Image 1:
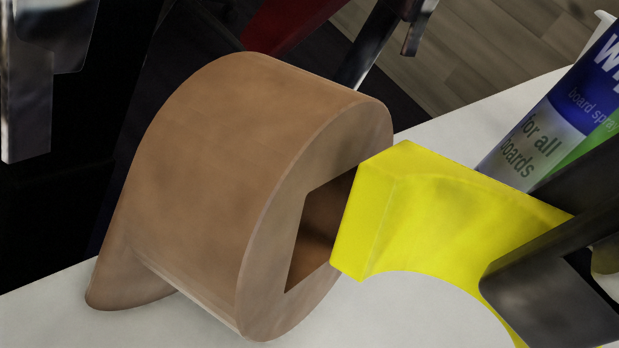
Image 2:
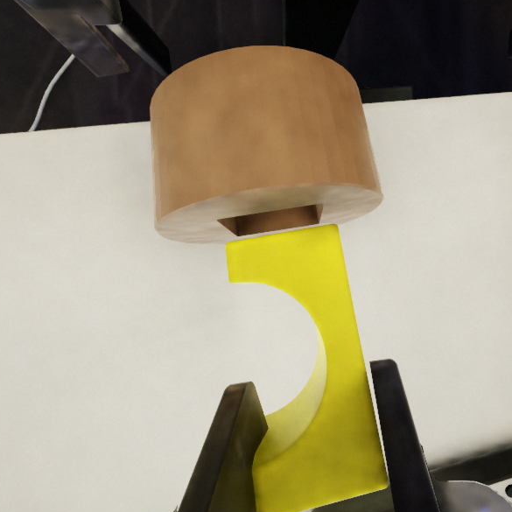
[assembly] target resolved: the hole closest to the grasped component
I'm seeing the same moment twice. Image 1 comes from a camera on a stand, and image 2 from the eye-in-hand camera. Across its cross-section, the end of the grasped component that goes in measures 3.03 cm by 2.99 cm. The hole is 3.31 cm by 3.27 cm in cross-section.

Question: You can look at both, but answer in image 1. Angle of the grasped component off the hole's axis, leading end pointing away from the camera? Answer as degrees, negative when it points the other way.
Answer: -1
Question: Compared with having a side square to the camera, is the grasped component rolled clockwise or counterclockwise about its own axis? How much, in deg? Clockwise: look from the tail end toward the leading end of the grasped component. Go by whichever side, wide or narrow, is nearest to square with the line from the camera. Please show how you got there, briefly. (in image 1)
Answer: Across its leading end, its midline runs from [352, 243] to [383, 148]
Square to the camera, that would run from [342, 247] to [392, 148]
So it's rolled about 27° counterclockwise
Answer: 27 deg counterclockwise
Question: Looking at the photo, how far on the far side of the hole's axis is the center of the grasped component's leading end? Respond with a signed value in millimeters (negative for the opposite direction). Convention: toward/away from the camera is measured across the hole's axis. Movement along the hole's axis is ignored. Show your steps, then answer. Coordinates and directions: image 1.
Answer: Image 1: leading end at [367, 198], hole at [327, 225]
Image 2: leading end at [282, 239], hole at [275, 222]
Let g be the gap along the axis, d the offset away from image 1's camera, and s the offset downward in image 1
s ≈ -11.7 mm
In image 1 it looks 5.9 mm out along the axis: 0.94 g + 0.35 d + 0.02 s = 5.9
In image 2 it looks 1.5 mm across the axis (right is positive): 0.87 d - 0.49 s = 1.5
Solving: g = 8.3 mm, d = -4.9 mm
Answer: -4.9
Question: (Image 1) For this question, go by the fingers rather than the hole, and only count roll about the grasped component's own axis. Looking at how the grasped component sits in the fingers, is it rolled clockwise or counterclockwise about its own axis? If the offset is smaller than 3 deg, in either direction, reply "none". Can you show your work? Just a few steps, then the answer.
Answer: Across its leading end, its midline runs from [352, 243] to [383, 148]
Square in the fingers, that would run from [357, 238] to [377, 152]
So it's rolled about 13° clockwise
Answer: clockwise
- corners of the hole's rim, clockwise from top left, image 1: [306, 193], [368, 158], [343, 248], [282, 296]
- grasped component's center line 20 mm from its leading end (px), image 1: [435, 232]
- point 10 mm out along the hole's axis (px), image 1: [357, 241]
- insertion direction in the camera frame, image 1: [-0.81, -0.41, 0.43]
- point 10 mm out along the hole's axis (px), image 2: [279, 250]
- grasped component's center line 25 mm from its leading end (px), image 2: [296, 326]
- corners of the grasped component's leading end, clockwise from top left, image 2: [223, 241], [338, 222], [324, 238], [240, 253]
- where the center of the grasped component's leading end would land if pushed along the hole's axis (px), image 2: [278, 213]
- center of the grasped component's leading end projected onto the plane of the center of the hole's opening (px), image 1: [341, 185]
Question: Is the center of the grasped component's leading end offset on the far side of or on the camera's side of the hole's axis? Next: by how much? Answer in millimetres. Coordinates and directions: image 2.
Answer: 12.6 mm to the camera's side
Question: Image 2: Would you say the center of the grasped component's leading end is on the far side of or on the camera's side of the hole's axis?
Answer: camera's side
